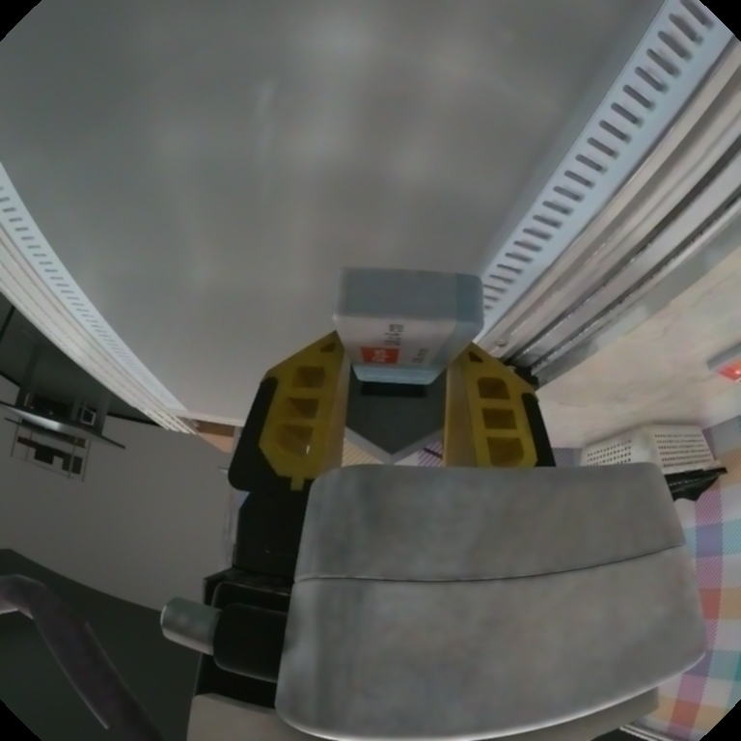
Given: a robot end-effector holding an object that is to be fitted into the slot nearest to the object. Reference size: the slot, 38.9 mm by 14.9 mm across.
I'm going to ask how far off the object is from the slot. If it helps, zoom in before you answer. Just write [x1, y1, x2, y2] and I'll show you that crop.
[200, 120, 540, 460]
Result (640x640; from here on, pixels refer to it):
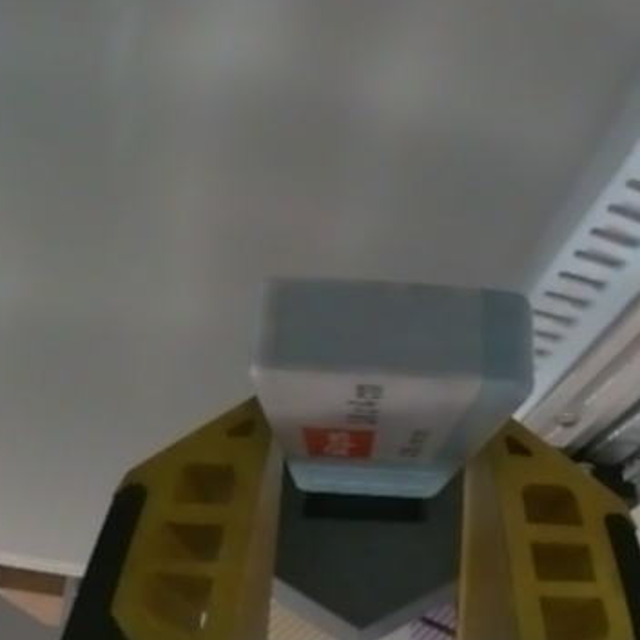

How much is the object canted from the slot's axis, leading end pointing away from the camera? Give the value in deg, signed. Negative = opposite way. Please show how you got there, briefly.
If it were straight, the object would be seen about 24° from end-on
It's seen about 11° from end-on
Its tail end leans 24 - 11 = 13° nearer to the camera, so its leading end points further from the camera
Answer: 13

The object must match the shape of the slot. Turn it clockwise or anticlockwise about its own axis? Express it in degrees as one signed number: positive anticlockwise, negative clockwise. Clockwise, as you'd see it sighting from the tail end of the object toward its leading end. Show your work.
Across its leading end, its midline runs from (302, 465) to (431, 473)
Matched to the slot, that would run from (302, 466) to (432, 472)
So it's rolled about 1° clockwise
Answer: 1

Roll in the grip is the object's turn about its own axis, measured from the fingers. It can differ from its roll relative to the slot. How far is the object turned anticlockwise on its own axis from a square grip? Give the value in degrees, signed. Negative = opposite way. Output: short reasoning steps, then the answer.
Across its leading end, its midline runs from (302, 465) to (431, 473)
Square in the fingers, that would run from (302, 465) to (431, 473)
So it's rolled about 0°
Answer: 0
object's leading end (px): (367, 469)
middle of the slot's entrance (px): (365, 497)
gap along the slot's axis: 20.2 mm
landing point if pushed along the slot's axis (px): (364, 496)
